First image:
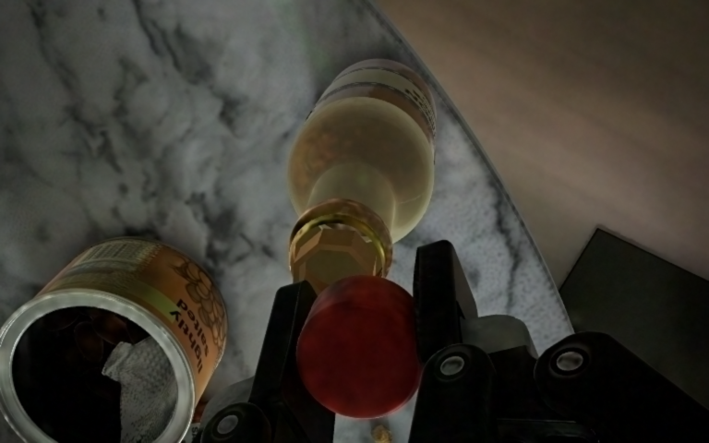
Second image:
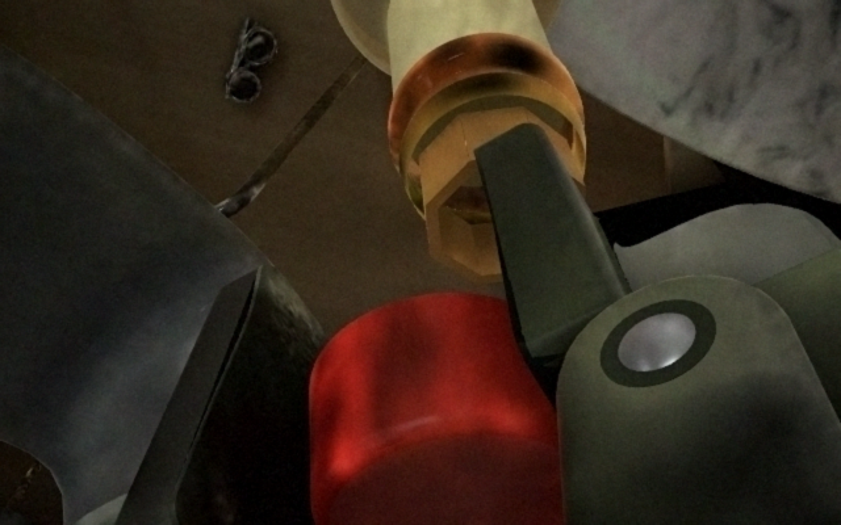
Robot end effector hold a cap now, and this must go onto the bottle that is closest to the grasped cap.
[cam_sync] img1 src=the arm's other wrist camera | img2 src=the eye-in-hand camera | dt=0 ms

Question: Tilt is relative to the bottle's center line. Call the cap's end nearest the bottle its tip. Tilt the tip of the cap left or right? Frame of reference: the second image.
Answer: Right
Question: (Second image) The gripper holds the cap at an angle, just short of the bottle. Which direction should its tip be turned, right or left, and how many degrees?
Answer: Right, 2 degrees
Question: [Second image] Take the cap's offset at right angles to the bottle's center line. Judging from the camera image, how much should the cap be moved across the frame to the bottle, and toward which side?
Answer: 10 mm toward the right
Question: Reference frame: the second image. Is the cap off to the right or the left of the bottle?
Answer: It's off to the left.
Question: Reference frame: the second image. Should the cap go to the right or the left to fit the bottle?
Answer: It should go to the right.
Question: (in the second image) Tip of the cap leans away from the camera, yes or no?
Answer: No
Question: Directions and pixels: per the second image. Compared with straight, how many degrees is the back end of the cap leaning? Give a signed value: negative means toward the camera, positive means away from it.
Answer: +2°
